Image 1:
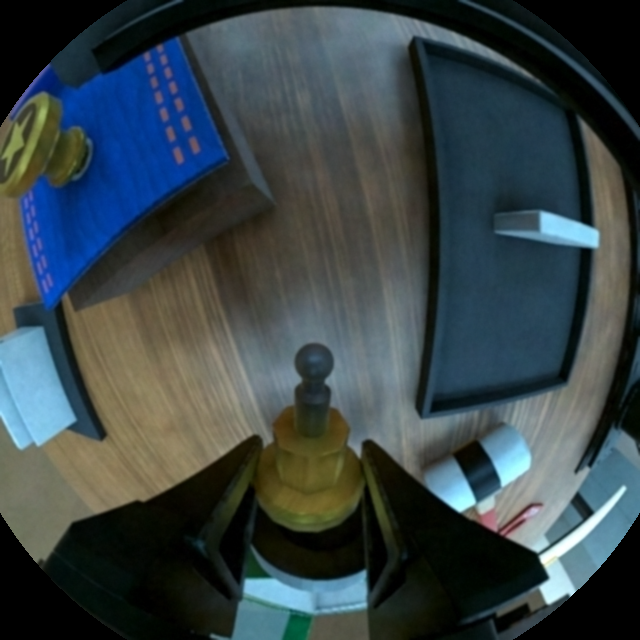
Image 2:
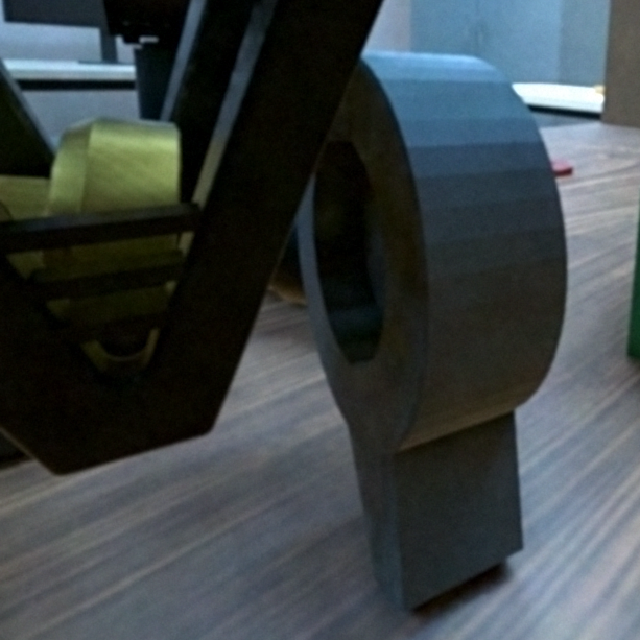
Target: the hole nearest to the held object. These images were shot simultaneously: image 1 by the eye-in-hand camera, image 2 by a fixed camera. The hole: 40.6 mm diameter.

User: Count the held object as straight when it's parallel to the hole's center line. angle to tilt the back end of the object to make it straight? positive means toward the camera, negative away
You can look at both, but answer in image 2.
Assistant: -2.2°
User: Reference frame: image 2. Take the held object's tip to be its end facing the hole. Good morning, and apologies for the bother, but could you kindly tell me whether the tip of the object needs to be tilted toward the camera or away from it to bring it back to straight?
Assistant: Toward
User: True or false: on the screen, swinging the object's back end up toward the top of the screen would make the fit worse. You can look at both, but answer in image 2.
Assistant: True
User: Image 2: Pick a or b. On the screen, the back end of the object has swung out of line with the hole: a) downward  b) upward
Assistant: b
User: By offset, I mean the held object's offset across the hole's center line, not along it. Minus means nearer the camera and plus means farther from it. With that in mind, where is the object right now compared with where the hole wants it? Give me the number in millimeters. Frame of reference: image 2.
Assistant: -7 mm
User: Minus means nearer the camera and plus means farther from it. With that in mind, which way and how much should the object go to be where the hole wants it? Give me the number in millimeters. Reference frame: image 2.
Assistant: +7 mm
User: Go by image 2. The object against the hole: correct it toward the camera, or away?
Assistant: away
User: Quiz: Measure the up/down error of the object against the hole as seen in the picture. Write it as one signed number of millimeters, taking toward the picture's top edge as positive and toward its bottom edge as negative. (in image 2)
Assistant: +2 mm
